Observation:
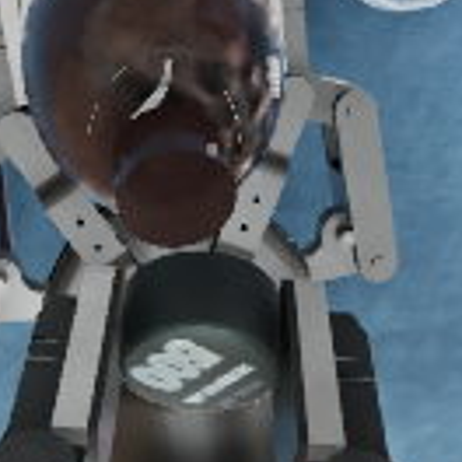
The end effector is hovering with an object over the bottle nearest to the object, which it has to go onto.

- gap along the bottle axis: 24.7 mm
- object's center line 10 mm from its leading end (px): [199, 345]
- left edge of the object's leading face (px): [125, 301]
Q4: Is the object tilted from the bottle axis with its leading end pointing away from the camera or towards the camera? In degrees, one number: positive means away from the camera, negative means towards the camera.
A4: -10
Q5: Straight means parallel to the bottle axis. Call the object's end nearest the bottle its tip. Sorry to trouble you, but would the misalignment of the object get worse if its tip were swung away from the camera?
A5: No
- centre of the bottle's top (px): [176, 201]
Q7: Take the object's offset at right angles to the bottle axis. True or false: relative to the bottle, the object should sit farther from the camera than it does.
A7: False
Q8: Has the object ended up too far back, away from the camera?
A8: Yes
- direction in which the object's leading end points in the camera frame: [0.06, -0.80, 0.60]
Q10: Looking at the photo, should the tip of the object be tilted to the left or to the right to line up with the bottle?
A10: To the left.
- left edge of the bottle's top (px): [117, 213]
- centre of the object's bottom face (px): [201, 299]
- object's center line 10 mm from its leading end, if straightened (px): [209, 338]
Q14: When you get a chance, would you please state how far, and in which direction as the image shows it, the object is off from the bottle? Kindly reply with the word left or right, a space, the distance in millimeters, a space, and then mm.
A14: right 1.2 mm
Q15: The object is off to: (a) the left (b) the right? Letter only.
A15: b
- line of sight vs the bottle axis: 36°
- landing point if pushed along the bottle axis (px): [185, 217]
